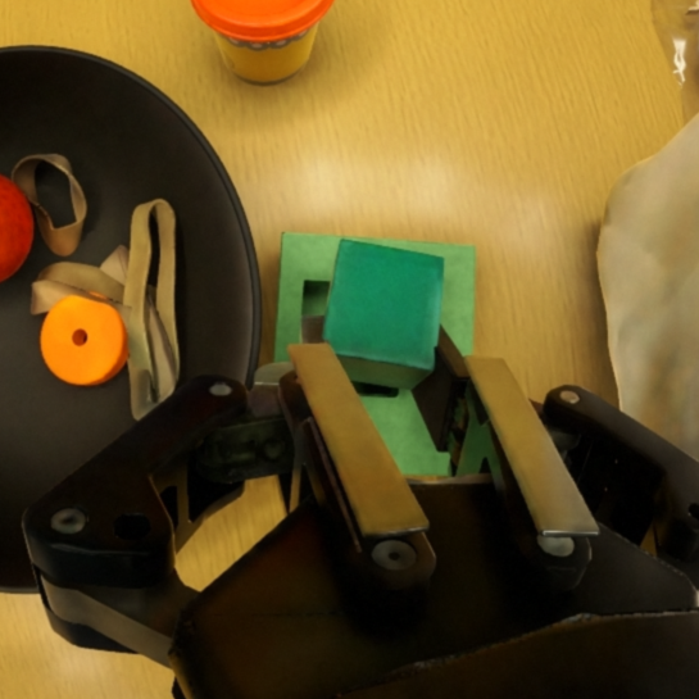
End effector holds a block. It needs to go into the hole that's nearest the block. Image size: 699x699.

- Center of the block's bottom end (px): (371, 329)
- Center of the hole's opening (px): (351, 339)
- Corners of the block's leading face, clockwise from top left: (331, 271), (424, 288), (412, 391), (313, 374)
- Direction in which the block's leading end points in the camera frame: [0.03, 0.34, 0.94]
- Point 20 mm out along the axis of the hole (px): (358, 337)
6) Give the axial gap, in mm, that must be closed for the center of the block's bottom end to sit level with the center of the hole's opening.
Can't tell exactly when looking along the axis: about 0 to 14 mm. A look from the side would settle it.
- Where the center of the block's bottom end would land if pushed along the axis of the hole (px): (368, 330)
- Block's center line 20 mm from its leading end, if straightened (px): (381, 327)
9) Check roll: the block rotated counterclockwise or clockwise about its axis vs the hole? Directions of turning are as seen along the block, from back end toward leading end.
Clockwise
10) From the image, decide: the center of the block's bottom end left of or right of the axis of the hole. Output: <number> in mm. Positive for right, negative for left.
6
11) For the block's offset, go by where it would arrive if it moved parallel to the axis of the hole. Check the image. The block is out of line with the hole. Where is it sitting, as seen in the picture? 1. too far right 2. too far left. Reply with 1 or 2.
1
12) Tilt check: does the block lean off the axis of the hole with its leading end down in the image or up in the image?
Down
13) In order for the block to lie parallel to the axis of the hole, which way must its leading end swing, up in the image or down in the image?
Up
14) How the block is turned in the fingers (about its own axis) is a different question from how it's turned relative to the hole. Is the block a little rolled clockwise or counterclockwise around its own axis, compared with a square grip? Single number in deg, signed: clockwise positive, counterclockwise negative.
9
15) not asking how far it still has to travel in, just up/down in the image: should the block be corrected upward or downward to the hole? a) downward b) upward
a
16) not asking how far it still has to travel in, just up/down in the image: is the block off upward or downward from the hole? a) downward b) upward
b
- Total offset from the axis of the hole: 6 mm
